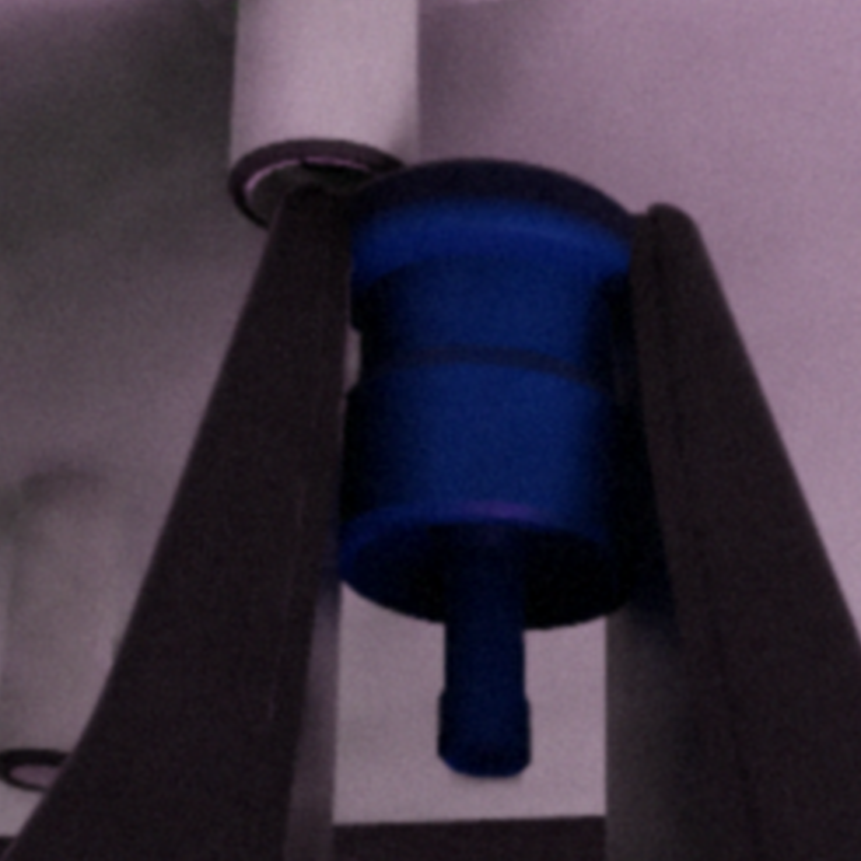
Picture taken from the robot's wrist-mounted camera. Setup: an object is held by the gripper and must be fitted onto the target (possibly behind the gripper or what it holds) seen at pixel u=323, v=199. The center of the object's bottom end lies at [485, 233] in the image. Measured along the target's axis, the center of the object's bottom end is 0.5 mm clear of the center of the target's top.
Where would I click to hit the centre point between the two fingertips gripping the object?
[497, 296]
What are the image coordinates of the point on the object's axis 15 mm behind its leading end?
[484, 584]
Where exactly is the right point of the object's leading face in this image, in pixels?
[646, 242]
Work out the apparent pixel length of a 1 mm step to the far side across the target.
11.5
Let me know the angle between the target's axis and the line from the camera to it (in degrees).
61
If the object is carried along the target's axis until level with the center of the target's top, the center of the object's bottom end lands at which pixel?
[485, 222]
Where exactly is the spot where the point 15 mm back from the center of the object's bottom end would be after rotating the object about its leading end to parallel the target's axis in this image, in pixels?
[495, 584]
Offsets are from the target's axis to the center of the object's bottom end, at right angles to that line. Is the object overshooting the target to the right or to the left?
right
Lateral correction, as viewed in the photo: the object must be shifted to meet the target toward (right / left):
Left
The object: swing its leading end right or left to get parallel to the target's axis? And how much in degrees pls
2° left
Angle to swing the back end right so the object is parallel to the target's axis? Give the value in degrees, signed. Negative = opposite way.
2
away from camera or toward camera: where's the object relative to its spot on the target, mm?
away from camera, 2 mm
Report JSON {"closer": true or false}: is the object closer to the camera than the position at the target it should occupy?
{"closer": false}
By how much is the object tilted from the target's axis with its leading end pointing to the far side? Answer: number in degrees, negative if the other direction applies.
0
